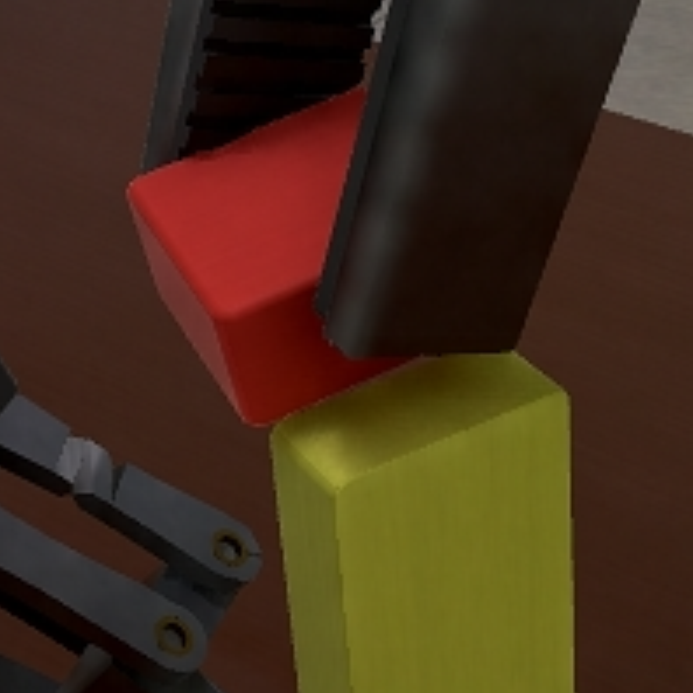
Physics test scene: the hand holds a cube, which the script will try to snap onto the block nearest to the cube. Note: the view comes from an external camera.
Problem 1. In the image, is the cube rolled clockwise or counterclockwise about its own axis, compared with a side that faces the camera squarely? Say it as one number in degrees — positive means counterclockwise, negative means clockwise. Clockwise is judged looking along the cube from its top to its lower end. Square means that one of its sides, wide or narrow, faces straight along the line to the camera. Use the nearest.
15

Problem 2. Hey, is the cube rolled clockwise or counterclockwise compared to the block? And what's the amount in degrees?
clockwise, 8 degrees

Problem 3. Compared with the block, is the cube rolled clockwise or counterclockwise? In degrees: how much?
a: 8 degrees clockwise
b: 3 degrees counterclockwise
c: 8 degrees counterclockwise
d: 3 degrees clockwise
a

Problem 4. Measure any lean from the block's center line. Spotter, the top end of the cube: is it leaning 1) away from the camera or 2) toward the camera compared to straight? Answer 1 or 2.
2

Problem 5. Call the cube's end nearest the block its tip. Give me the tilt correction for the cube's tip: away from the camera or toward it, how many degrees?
Toward the camera, 5°

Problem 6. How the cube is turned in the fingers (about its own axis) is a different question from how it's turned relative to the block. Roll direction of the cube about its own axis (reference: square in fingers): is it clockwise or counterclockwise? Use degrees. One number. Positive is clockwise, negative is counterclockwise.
7

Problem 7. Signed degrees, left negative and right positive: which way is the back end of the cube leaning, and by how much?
-8°

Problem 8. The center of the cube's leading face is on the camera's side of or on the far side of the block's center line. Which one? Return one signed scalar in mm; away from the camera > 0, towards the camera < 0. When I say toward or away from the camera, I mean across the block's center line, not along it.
15

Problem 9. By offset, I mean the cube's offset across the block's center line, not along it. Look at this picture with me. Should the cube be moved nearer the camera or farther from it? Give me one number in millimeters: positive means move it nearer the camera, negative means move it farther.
+15 mm

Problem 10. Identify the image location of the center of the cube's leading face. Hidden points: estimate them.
[327, 306]

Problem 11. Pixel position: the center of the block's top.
[419, 402]

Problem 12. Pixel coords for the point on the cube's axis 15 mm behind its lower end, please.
[297, 192]

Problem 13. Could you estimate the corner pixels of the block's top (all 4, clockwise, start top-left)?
[267, 419], [496, 328], [570, 386], [334, 484]

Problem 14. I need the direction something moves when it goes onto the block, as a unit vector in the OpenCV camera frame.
[0.05, 0.84, 0.54]

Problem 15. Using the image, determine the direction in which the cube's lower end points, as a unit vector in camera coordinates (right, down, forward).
[0.18, 0.77, 0.61]

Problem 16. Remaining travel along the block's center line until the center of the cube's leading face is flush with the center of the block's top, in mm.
3 mm

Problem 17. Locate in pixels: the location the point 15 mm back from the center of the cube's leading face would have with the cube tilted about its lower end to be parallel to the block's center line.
[317, 183]

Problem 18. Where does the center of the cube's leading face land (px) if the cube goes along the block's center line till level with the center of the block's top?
[329, 329]
